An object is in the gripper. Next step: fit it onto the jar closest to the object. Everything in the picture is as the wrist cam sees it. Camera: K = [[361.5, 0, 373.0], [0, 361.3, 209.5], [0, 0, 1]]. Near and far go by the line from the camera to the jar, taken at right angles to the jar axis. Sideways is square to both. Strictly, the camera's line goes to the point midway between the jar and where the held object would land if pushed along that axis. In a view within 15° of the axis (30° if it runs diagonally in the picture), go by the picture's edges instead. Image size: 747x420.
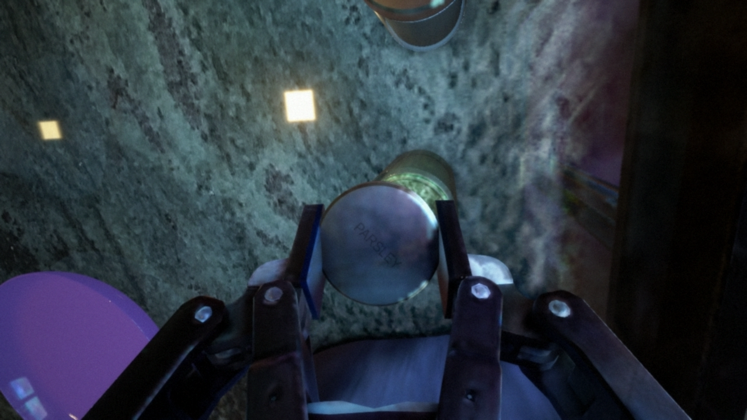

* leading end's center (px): [379, 238]

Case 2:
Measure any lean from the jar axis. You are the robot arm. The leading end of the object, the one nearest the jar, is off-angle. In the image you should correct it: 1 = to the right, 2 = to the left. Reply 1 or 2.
1

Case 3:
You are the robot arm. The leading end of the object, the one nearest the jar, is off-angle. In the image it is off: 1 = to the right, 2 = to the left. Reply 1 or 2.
2
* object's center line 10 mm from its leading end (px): [378, 244]

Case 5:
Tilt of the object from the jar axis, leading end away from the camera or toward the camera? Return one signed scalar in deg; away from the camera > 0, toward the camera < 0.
+11.7

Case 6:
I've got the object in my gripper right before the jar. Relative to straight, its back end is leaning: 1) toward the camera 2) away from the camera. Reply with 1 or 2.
1
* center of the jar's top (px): [405, 222]

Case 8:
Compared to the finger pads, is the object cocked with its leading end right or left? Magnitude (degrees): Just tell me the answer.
right, 0.1 degrees
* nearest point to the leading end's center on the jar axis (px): [401, 233]

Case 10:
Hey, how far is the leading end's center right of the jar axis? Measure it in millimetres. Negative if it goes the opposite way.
-6.8

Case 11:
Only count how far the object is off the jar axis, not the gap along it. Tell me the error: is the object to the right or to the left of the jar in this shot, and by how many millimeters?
To the left, 6.8 millimeters

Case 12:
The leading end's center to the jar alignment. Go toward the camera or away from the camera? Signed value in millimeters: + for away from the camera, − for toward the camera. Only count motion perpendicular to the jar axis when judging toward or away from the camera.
-5.8

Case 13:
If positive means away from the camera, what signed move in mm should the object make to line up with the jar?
-5.8 mm
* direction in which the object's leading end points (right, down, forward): [0.05, -0.11, 0.99]
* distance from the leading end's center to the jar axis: 9.0 mm
